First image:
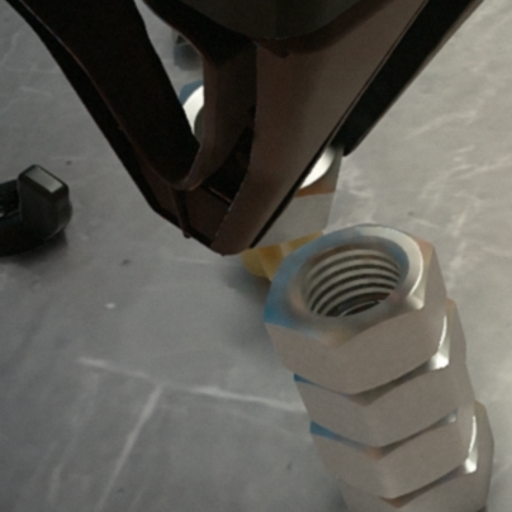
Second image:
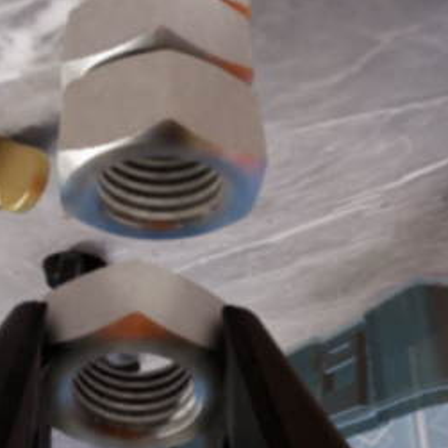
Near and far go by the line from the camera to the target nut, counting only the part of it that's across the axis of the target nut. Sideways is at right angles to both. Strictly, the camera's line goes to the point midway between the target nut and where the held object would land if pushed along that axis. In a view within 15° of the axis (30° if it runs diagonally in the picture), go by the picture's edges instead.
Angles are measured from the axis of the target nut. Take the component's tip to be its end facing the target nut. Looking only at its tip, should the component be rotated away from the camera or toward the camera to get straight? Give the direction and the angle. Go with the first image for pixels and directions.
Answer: Toward the camera, 22.0°
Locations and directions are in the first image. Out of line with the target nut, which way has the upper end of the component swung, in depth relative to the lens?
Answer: Toward the lens
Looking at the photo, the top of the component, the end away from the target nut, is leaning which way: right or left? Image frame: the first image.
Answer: right
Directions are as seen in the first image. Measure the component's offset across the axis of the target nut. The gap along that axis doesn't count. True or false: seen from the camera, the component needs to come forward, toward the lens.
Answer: True
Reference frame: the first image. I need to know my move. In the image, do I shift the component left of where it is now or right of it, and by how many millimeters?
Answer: Right of it, 8 mm
